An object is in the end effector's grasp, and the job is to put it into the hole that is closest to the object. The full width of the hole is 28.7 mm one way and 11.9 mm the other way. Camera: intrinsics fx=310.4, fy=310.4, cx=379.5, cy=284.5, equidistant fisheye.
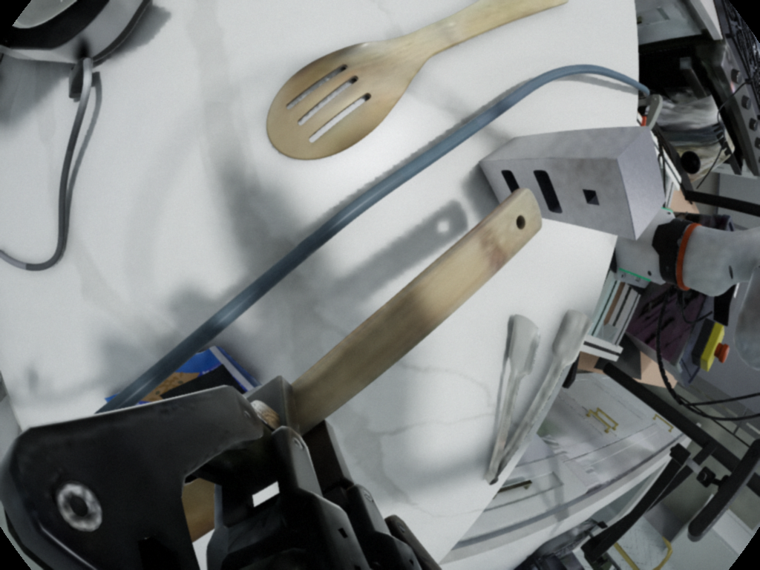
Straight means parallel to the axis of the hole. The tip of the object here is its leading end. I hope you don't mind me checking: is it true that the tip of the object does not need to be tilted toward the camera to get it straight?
No

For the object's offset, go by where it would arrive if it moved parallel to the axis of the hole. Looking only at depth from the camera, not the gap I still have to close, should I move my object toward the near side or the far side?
Toward the far side.
